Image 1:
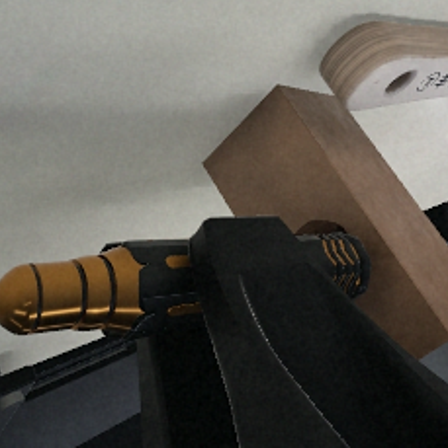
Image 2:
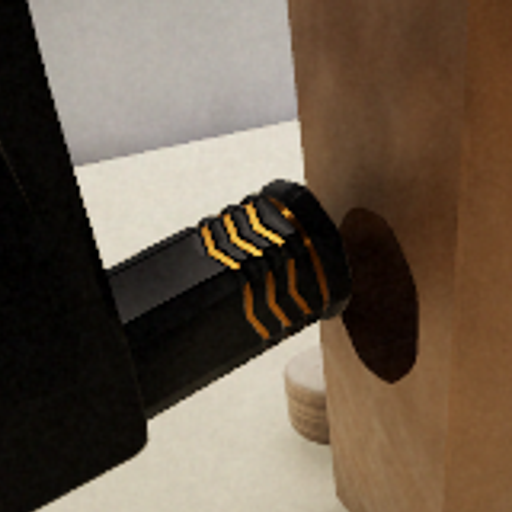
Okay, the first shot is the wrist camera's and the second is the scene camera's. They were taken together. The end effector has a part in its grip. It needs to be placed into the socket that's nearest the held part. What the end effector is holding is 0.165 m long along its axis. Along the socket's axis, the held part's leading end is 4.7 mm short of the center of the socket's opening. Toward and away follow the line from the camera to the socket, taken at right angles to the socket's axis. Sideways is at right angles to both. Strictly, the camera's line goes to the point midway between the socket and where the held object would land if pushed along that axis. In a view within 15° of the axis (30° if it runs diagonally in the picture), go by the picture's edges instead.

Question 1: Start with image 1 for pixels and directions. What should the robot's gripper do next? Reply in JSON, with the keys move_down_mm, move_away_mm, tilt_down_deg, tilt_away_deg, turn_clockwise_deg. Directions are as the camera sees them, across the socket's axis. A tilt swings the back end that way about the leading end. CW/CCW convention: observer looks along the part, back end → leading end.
{"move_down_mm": -4.0, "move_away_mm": 9.1, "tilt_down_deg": 9, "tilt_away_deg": -10, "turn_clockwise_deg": 0}
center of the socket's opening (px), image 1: [322, 260]
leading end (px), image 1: [345, 267]
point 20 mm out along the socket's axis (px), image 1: [283, 272]
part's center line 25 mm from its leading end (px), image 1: [277, 274]
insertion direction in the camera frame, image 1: [0.48, -0.02, 0.88]
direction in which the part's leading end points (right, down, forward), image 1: [0.66, 0.07, 0.75]
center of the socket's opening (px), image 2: [371, 299]
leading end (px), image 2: [314, 246]
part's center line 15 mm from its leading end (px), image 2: [222, 297]
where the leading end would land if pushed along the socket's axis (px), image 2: [343, 239]
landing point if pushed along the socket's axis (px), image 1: [352, 264]
